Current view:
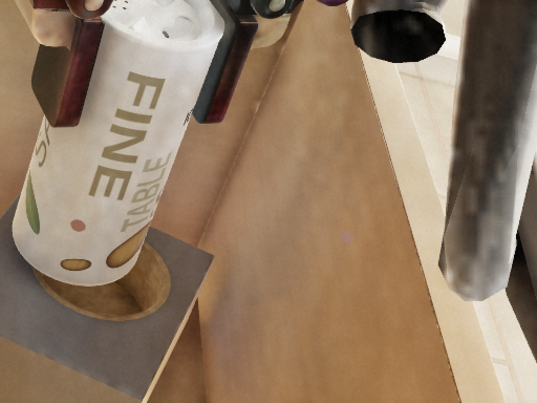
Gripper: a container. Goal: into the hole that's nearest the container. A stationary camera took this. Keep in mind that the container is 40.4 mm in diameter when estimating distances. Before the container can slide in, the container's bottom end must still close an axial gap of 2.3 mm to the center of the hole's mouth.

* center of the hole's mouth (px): [101, 268]
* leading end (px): [74, 243]
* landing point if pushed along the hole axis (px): [72, 248]
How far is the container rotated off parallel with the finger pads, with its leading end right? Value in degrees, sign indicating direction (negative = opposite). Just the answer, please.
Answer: -1
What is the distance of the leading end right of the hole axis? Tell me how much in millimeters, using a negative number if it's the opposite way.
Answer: -10.7
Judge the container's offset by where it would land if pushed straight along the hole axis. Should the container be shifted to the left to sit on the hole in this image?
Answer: No
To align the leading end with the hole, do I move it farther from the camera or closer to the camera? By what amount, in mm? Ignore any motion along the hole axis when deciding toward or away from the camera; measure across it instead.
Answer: closer, 4.9 mm
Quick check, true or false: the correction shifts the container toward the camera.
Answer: True
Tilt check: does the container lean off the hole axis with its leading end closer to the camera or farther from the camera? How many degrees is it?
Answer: farther, 1°
